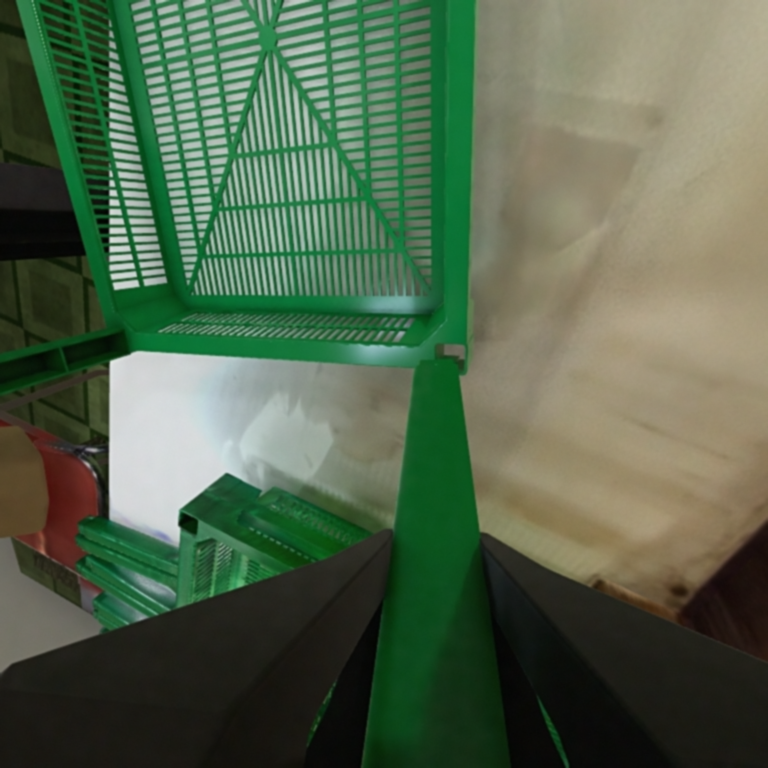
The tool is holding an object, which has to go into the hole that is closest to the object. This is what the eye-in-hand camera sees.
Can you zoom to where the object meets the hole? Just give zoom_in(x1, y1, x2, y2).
zoom_in(360, 310, 510, 460)
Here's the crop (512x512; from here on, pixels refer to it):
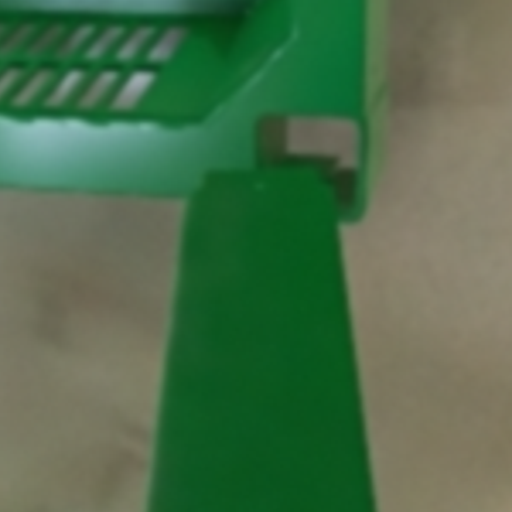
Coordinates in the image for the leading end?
(258, 221)
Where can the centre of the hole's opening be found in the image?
(306, 165)
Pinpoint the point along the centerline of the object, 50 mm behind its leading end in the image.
(258, 402)
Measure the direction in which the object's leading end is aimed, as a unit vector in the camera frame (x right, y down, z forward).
[0.11, -0.40, 0.91]
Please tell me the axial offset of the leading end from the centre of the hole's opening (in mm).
35 mm
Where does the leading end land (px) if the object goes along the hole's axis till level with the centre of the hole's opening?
(305, 150)
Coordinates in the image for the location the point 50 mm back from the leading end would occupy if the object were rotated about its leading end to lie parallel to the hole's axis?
(159, 371)
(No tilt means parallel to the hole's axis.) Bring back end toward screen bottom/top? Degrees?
Toward screen top, 3°
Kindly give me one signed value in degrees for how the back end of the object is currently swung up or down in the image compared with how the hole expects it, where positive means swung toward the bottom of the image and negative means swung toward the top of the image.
+3°
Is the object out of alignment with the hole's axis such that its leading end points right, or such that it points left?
left
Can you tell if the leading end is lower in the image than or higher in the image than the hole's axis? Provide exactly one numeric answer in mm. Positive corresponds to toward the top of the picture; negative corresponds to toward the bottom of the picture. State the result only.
2
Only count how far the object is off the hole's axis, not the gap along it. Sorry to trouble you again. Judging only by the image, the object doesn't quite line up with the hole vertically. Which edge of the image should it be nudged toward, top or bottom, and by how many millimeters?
Bottom, 2 mm
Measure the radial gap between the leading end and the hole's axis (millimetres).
2 mm
